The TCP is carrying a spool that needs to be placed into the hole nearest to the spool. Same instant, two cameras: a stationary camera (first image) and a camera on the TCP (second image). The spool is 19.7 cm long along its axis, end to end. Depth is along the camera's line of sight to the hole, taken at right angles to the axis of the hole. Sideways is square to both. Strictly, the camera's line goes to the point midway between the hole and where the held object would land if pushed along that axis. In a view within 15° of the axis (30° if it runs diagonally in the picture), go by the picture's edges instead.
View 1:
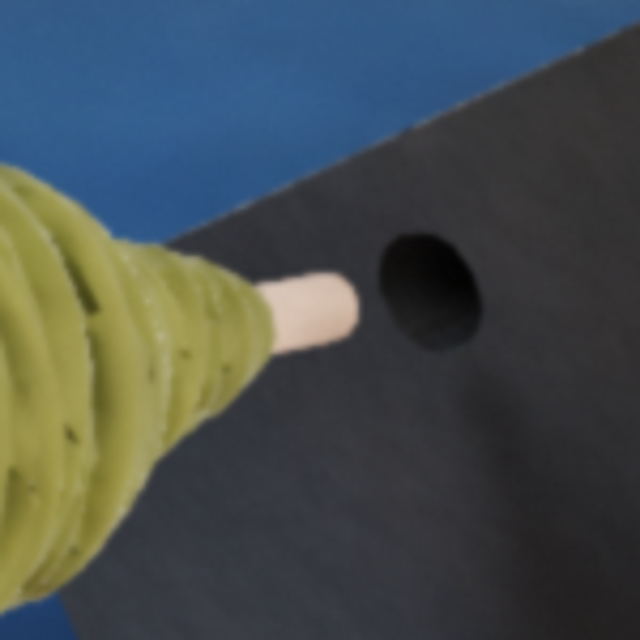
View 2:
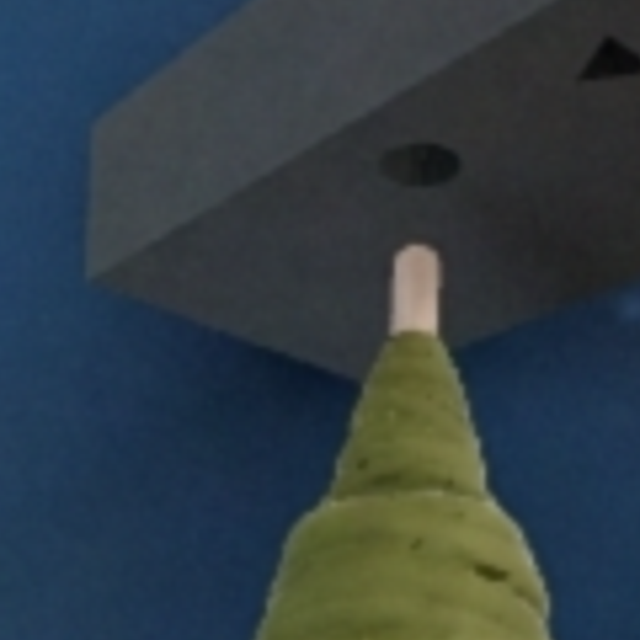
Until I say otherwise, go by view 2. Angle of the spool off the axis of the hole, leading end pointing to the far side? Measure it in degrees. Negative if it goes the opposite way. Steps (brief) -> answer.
If it were straight, the spool would be seen about 65° from end-on
It's seen about 52° from end-on
Its back end leans 65 - 52 = 13° to the near side, so its leading end points to the far side
Answer: +13
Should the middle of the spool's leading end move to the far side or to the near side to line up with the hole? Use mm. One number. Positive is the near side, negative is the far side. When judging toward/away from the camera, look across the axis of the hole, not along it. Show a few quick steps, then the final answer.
View 2: leading end at (416, 257), hole at (419, 165)
View 1: leading end at (334, 305), hole at (429, 291)
Let g be the gap along the axis, d the offset away from view 2's camera, and s the offset to the right in view 2
s ≈ 0.1 mm
In view 2 it looks 8.0 mm out along the axis: 0.88 g + 0.47 d = 8.0
In view 1 it looks -1.9 mm across the axis (down is positive): 0.66 d + 0.76 s = -1.9
Solving: g = 10.7 mm, d = -3.0 mm
Answer: -3.0
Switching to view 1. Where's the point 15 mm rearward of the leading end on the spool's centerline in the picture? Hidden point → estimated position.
(189, 335)
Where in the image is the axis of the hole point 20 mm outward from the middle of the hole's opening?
(228, 393)
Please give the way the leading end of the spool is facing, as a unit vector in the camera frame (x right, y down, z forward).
[0.64, -0.03, 0.77]
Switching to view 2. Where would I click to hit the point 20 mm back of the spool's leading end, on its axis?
(410, 440)
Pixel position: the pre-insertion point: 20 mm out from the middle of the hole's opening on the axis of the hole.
(411, 364)
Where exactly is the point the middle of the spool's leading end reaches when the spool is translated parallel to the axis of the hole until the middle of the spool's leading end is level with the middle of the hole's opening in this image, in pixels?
(421, 149)
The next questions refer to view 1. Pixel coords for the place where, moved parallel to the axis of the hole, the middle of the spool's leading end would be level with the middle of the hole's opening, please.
(439, 254)
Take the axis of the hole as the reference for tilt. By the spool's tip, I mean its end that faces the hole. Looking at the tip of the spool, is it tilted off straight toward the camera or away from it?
Away
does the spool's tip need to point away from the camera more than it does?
no
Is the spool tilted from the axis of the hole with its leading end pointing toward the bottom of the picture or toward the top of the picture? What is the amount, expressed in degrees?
9° down
